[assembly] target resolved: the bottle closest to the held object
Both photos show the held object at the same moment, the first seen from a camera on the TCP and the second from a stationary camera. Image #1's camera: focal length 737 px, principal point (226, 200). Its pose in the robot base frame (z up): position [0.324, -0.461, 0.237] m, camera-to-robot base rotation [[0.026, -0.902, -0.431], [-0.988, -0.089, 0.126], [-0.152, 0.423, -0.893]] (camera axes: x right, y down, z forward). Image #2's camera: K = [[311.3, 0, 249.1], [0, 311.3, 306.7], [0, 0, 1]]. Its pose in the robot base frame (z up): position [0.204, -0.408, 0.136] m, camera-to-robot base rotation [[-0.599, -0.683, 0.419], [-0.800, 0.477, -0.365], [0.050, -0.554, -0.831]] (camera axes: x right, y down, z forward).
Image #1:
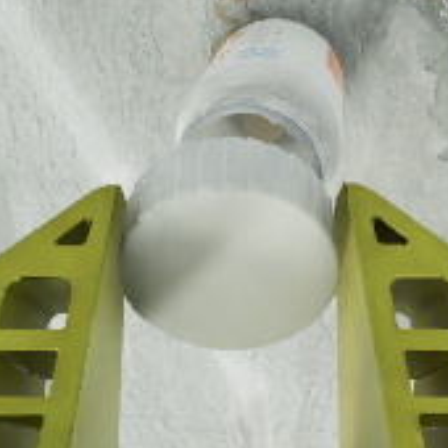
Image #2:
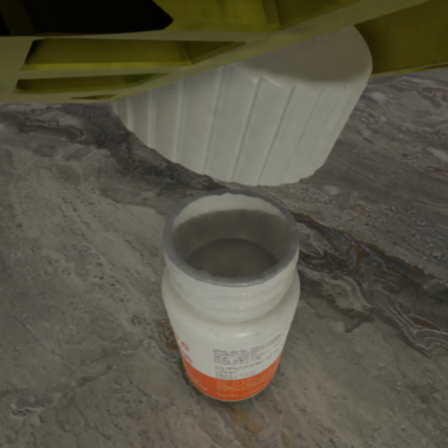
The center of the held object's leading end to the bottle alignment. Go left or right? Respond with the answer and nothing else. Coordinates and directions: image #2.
Right

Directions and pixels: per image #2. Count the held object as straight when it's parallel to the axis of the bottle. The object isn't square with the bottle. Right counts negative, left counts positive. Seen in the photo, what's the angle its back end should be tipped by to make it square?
13.4°

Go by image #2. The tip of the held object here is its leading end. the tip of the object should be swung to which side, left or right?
right

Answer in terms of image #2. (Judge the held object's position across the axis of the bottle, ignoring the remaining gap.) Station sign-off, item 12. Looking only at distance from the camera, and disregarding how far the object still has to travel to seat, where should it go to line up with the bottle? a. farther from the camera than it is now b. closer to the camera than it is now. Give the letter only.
b

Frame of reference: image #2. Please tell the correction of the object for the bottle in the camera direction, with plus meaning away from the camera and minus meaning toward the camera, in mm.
-1.7 mm

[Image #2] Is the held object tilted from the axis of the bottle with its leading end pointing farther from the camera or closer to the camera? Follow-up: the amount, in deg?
Farther, 4.6 degrees

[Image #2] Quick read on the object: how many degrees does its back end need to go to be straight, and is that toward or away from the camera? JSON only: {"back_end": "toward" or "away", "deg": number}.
{"back_end": "away", "deg": 4.6}
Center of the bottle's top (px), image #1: (246, 176)
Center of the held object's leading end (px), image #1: (229, 225)
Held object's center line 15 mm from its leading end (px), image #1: (229, 276)
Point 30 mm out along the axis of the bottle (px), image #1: (227, 236)
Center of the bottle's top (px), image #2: (232, 230)
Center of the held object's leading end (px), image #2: (227, 106)
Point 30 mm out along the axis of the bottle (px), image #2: (232, 103)
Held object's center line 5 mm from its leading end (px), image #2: (234, 77)
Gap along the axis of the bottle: 28.7 mm
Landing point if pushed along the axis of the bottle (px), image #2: (228, 225)
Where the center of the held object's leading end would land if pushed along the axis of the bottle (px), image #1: (247, 169)

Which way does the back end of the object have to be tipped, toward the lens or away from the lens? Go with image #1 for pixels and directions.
Toward the lens

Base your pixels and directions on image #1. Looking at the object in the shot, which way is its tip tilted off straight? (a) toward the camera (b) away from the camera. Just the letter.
a
